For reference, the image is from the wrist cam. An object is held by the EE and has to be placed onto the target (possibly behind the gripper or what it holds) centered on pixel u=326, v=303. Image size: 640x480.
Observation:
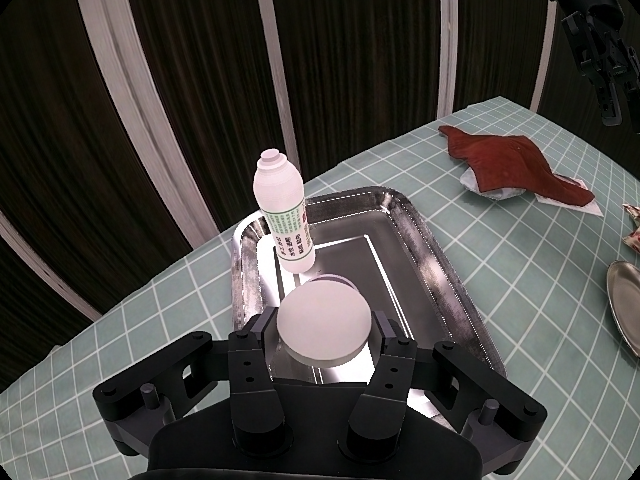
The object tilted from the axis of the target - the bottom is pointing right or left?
left
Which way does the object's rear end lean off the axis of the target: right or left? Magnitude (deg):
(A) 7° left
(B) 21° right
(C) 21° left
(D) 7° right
D
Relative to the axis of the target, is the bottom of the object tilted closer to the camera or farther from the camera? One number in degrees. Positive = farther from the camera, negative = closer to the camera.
-7
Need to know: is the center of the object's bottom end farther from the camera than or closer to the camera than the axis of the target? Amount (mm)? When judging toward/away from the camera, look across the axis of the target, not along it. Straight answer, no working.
closer, 19.9 mm
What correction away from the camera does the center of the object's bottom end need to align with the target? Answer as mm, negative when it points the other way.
19.9
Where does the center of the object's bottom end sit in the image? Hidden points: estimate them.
(324, 326)
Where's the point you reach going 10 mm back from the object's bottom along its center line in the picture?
(324, 317)
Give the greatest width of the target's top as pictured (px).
70 px
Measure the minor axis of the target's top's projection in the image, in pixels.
61 px
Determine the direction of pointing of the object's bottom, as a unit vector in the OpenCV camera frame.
[0.00, 0.75, 0.66]
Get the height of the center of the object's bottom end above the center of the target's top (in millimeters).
9.4 mm
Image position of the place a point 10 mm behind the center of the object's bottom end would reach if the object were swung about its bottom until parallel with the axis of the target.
(322, 319)
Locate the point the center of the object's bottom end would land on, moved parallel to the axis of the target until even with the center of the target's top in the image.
(325, 332)
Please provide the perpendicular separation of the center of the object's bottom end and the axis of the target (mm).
20.4 mm
